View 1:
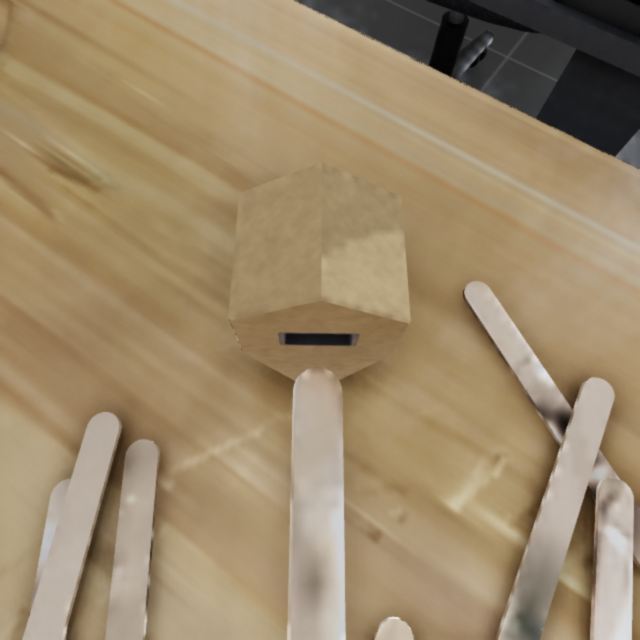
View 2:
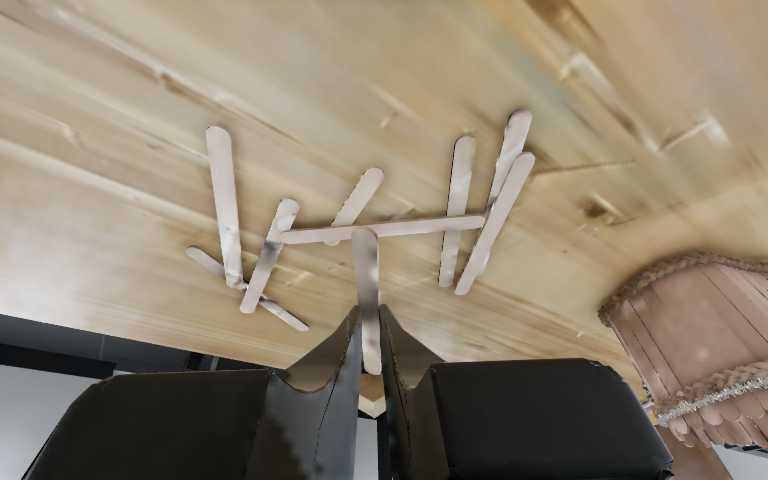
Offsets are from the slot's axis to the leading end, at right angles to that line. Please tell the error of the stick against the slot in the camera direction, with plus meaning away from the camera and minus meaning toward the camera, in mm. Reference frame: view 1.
-7.0 mm

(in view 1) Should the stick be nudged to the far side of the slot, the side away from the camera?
Yes

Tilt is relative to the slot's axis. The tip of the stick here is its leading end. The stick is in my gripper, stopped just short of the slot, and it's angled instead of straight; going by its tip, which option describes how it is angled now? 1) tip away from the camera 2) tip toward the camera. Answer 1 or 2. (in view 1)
2
